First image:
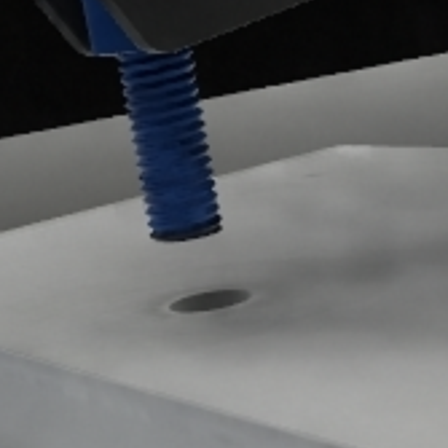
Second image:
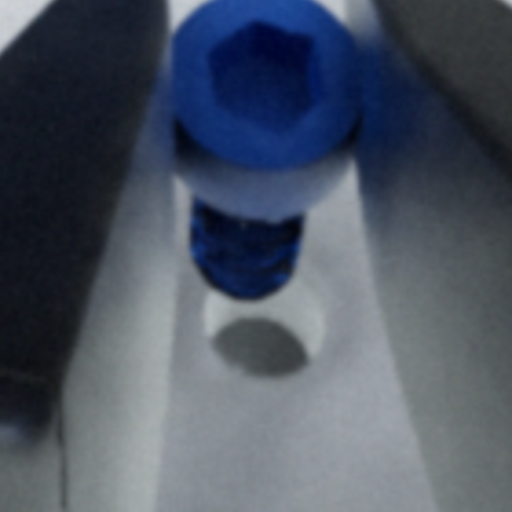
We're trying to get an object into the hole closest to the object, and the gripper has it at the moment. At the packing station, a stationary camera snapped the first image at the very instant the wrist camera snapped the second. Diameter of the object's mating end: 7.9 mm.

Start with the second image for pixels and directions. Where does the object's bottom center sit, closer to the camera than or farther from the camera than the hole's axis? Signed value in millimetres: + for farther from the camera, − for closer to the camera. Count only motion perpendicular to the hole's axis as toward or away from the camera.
2.0
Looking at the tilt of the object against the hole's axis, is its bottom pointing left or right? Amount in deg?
0°
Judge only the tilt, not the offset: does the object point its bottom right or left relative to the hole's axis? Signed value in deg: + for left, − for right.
0
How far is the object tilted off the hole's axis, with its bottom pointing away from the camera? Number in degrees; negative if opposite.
-1
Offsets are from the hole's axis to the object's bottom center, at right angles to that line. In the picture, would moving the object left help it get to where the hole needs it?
No
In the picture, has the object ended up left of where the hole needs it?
Yes
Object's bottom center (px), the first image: (187, 234)
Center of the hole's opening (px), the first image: (210, 300)
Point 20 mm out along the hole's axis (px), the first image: (180, 119)
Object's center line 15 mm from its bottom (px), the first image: (161, 94)
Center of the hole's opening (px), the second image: (265, 316)
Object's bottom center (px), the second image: (244, 247)
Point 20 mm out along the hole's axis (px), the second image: (280, 216)
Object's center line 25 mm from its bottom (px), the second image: (262, 94)
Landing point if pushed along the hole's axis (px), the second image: (239, 286)
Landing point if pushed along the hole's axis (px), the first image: (199, 307)
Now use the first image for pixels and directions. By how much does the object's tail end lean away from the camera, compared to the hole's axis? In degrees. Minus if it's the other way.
0
